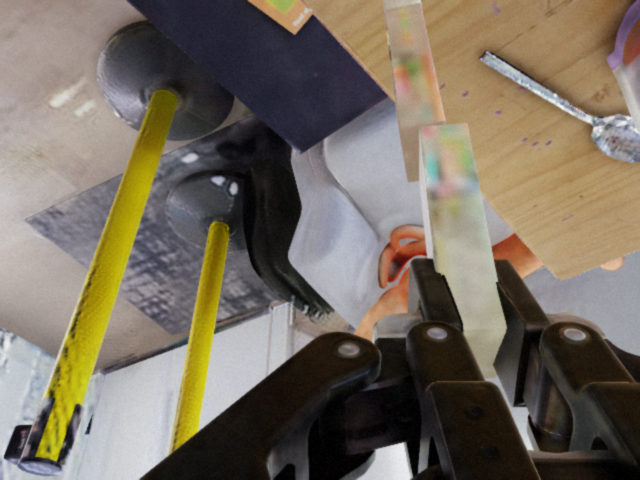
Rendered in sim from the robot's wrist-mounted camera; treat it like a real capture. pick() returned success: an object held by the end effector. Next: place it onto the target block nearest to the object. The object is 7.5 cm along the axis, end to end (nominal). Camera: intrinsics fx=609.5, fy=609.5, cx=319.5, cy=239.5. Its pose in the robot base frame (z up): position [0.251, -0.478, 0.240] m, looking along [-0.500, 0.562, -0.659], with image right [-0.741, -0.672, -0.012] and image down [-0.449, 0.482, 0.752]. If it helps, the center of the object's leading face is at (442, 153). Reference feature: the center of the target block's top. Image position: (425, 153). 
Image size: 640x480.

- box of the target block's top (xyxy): [397, 119, 451, 184]
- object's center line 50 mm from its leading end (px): (460, 274)
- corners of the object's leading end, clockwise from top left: (419, 125), (467, 122), (463, 179), (419, 182)
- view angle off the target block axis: 41.5 degrees
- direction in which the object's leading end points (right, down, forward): [0.03, -0.76, 0.65]
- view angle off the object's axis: 42.2 degrees
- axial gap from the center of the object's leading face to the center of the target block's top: 2 mm
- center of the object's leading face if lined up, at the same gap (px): (426, 157)
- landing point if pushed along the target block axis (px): (441, 149)

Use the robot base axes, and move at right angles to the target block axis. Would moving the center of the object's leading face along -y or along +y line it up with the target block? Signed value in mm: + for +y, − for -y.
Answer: +5

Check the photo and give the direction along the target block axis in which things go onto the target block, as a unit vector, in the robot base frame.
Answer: [0.00, 0.00, -1.00]

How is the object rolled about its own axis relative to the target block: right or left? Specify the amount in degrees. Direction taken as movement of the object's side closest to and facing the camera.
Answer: right, 5.9 degrees

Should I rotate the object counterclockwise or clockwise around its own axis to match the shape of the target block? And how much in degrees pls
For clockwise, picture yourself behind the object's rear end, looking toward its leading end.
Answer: counterclockwise, 5.9 degrees

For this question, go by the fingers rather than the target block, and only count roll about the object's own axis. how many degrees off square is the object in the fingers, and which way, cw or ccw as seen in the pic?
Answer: 7.0° ccw

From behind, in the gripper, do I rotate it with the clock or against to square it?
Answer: with

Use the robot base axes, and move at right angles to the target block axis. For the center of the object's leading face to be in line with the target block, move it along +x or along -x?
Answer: +x

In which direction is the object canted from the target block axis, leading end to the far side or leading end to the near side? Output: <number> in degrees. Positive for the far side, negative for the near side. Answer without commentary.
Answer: -0.4

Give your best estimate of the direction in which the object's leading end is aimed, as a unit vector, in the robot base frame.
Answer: [0.00, -0.02, -1.00]

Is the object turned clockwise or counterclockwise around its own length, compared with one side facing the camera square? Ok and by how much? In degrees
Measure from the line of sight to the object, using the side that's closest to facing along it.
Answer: clockwise, 8.0 degrees

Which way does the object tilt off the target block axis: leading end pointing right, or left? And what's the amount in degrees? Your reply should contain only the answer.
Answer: right, 1.0 degrees
